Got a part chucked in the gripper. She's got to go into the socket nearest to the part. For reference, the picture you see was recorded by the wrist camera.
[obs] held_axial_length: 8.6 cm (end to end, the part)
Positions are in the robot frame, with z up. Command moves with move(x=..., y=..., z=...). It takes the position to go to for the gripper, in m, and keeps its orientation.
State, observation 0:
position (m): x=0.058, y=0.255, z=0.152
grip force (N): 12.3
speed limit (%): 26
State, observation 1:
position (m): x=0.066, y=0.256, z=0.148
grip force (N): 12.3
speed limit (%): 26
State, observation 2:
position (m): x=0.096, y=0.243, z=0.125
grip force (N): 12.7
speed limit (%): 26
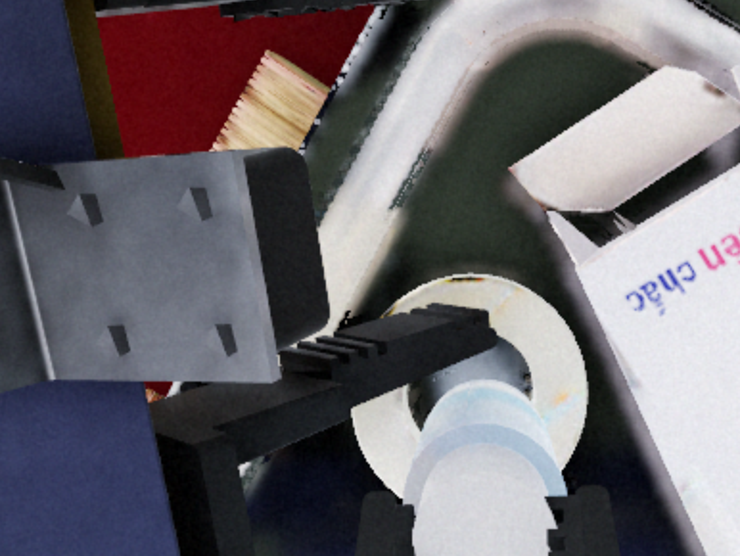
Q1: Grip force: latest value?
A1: 12.7 N
